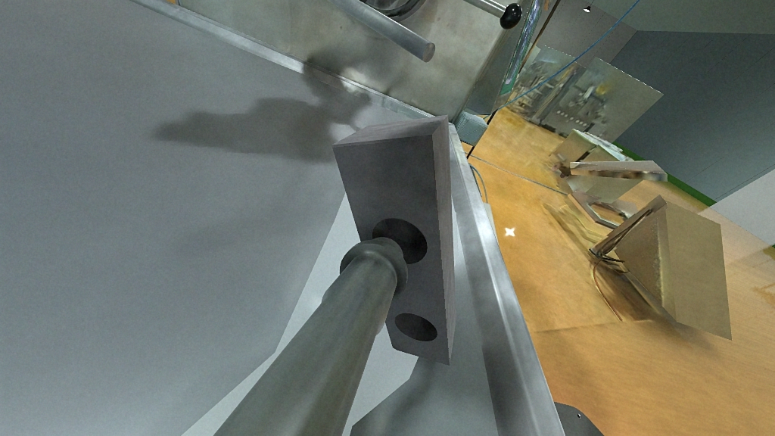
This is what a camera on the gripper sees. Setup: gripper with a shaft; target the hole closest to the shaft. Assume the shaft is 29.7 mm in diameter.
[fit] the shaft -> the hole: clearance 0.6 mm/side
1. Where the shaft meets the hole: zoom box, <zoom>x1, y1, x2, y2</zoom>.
<zoom>220, 100, 530, 410</zoom>
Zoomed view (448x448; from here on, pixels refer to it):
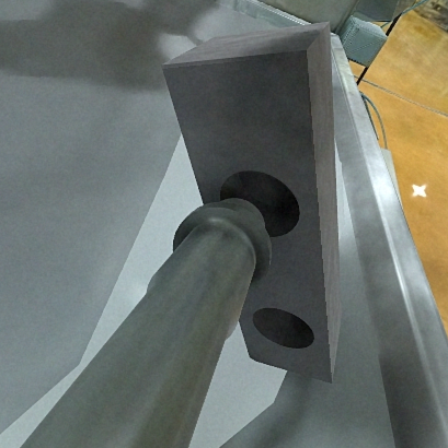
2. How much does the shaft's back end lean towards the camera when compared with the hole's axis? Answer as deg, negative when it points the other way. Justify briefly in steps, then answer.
If it were straight, the shaft would be seen about 49° from end-on
It's seen about 26° from end-on
Its back end leans 49 - 26 = 23° nearer to the camera, so its leading end points further from the camera
Answer: 23
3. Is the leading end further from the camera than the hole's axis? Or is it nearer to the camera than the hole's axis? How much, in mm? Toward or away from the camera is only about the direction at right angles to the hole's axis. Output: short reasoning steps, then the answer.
Leading end at (236, 224), hole at (258, 205)
Gap along the axis ≈ 8.0 mm
Pushed straight in, it lands at (244, 211)
Its miss has a component of 11.3 px further from the camera
Scale that way ≈ 1.89 px/mm
Offset = 11.3 / 1.89 = 6.0 mm
Answer: further, 6.0 mm
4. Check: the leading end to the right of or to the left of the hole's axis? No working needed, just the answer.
left
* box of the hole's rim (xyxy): [220, 170, 299, 237]
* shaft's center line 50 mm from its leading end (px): (187, 313)
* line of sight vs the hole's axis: 44°
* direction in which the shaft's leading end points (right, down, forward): [0.20, -0.23, 0.95]
